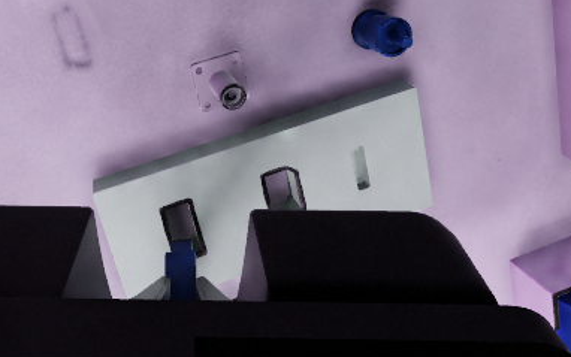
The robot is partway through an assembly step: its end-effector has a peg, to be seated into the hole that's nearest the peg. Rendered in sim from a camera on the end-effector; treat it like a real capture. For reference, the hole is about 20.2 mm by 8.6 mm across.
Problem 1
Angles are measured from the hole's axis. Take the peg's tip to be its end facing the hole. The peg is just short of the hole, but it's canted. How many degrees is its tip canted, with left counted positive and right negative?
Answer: -10°
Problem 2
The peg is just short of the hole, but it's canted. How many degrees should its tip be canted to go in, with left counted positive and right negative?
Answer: +10°
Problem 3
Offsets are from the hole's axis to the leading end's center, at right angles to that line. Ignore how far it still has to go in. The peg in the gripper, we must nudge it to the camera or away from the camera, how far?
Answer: To the camera, 9 mm.
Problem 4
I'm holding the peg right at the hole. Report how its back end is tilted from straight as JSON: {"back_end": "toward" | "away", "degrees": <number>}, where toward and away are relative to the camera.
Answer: {"back_end": "toward", "degrees": 8}
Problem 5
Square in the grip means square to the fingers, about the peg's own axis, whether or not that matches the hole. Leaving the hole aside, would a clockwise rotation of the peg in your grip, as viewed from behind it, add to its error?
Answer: No
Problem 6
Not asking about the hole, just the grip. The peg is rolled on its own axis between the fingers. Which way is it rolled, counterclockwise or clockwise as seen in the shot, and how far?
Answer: Counterclockwise, 7°
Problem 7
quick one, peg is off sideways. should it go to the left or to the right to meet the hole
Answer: to the right
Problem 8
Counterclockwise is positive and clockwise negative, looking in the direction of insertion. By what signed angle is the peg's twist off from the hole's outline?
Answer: -9°
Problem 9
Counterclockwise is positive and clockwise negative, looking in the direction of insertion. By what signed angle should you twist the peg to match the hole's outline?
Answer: +9°
